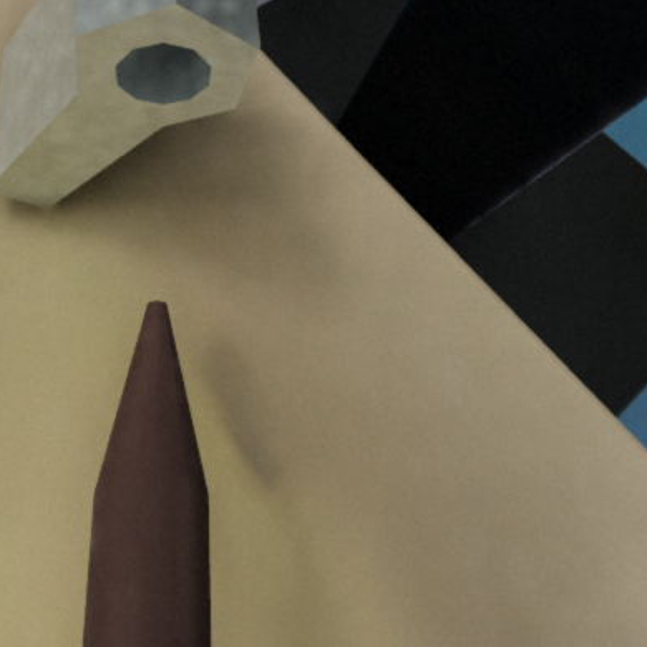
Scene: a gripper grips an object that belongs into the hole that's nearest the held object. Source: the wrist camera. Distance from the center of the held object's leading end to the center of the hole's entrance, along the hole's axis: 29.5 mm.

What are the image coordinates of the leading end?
[157, 304]
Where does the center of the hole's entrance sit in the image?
[163, 76]
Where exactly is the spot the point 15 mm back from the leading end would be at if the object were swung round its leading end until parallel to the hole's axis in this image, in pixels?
[158, 469]
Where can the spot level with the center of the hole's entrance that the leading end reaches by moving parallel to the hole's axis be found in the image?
[155, 69]
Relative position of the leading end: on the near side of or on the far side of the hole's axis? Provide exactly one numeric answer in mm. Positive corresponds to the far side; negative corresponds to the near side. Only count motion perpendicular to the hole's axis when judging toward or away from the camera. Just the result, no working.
-1.3
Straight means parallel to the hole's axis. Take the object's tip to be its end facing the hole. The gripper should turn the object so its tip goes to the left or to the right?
So the tip goes to the left.
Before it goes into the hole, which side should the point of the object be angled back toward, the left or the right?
It should be angled back toward the left.
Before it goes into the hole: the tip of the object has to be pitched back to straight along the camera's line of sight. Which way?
Toward the lens
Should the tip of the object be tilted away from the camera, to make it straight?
No
